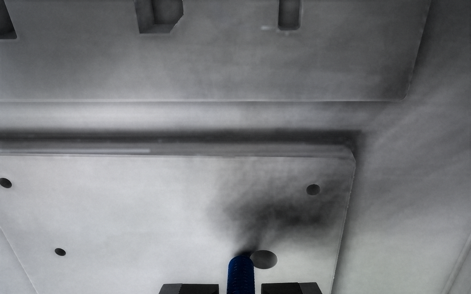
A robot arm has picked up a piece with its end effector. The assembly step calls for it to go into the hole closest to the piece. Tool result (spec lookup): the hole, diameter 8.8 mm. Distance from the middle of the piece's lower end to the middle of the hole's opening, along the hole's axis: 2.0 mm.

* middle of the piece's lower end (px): (241, 265)
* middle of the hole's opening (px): (263, 260)
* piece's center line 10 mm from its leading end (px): (240, 286)
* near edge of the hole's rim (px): (264, 250)
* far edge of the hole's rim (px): (263, 269)
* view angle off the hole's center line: 50.3°
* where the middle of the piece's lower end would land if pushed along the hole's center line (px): (241, 260)

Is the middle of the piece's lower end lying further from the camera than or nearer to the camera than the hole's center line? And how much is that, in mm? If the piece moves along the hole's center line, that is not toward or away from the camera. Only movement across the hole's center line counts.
1 mm further

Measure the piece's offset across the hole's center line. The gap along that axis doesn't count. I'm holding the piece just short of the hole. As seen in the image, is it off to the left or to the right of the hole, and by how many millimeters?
To the left, 7 mm

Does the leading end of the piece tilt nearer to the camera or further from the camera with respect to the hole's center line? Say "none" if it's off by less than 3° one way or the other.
further
